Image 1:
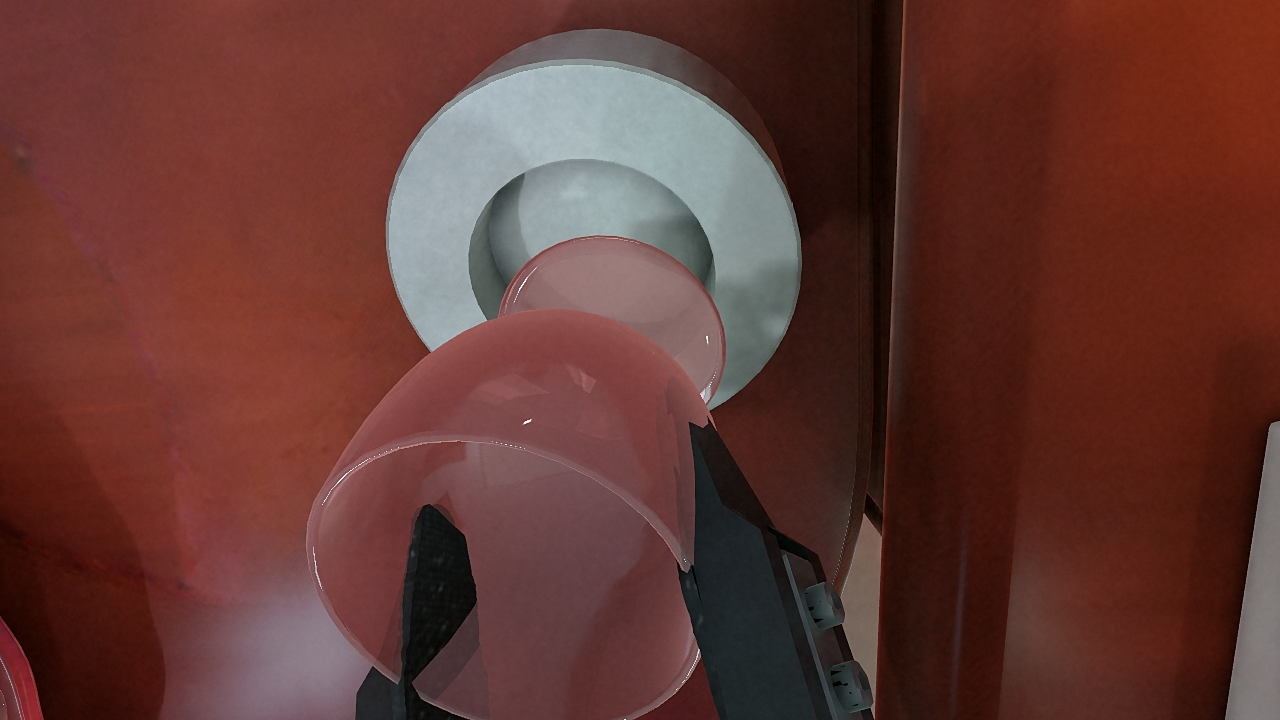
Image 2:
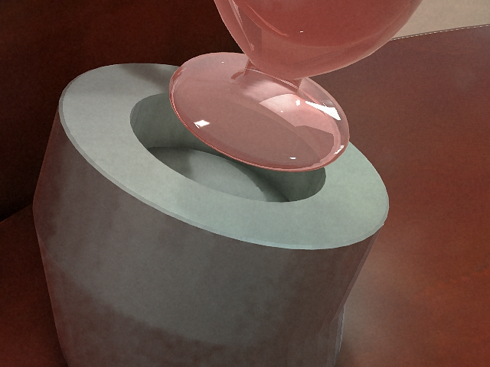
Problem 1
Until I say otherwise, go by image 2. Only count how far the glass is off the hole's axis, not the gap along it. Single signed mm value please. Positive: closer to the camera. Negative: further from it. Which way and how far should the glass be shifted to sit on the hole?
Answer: 15.2
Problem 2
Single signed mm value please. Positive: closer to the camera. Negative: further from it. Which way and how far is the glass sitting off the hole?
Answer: -15.2
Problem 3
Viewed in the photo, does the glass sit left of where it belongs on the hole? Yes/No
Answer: No
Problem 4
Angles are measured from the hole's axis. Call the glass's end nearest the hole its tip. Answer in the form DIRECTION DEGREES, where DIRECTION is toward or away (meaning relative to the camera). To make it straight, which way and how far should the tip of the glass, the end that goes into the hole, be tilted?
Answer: toward 8.8
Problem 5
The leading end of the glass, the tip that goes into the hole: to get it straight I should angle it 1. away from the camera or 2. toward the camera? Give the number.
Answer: 2
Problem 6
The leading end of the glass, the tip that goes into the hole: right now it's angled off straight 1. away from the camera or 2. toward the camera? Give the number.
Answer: 1
